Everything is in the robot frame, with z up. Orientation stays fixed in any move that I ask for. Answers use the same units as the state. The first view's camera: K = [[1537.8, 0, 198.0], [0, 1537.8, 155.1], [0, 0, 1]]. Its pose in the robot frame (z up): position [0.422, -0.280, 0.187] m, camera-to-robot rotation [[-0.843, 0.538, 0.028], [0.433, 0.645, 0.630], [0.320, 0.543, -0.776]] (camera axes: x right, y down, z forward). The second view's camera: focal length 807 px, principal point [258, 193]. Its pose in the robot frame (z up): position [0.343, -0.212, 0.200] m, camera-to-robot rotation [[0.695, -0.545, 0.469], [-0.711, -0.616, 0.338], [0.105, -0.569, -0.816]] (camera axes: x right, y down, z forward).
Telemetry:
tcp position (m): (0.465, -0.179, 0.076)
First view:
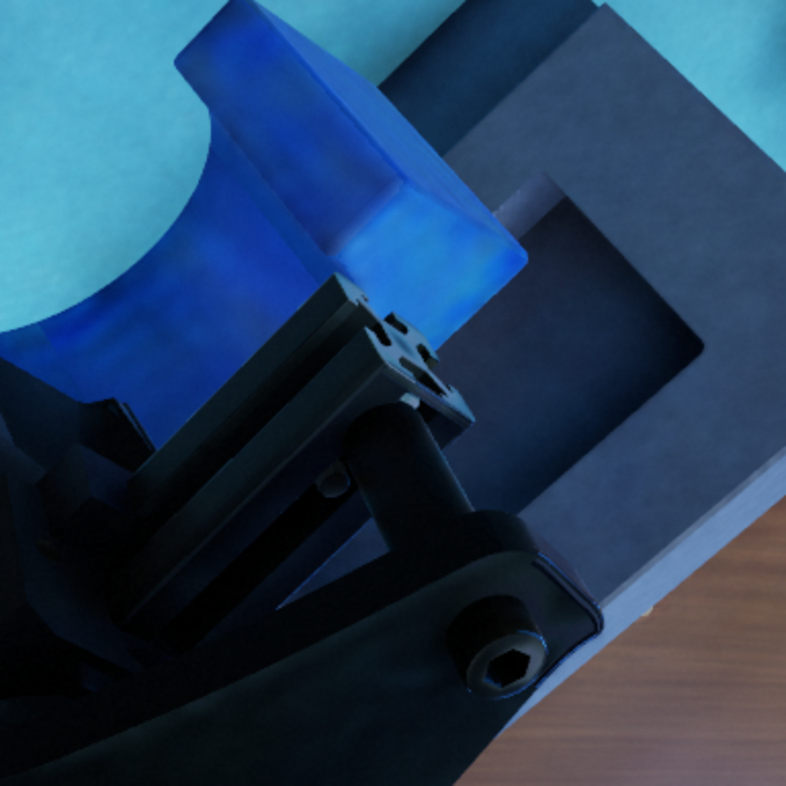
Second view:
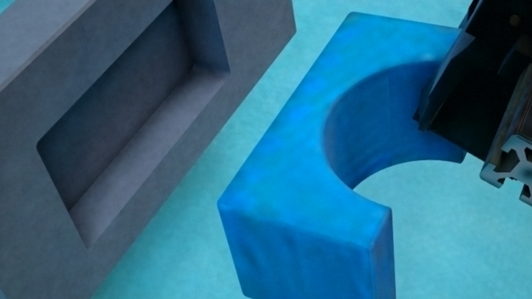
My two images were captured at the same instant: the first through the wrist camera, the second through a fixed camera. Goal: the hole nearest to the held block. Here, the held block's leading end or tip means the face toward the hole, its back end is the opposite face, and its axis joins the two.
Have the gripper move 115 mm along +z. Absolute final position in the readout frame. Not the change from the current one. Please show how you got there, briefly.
Now at (0.465, -0.179, 0.076)
Move by (0.000, 0.000, 0.115)
x: 0.465 + 0.000 = 0.465
y: -0.179 + 0.000 = -0.179
z: 0.076 + 0.115 = 0.191
So: (0.465, -0.179, 0.191)

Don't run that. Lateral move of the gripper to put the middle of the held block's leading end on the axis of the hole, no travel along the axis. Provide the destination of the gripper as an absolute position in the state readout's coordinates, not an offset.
(0.461, -0.178, 0.082)
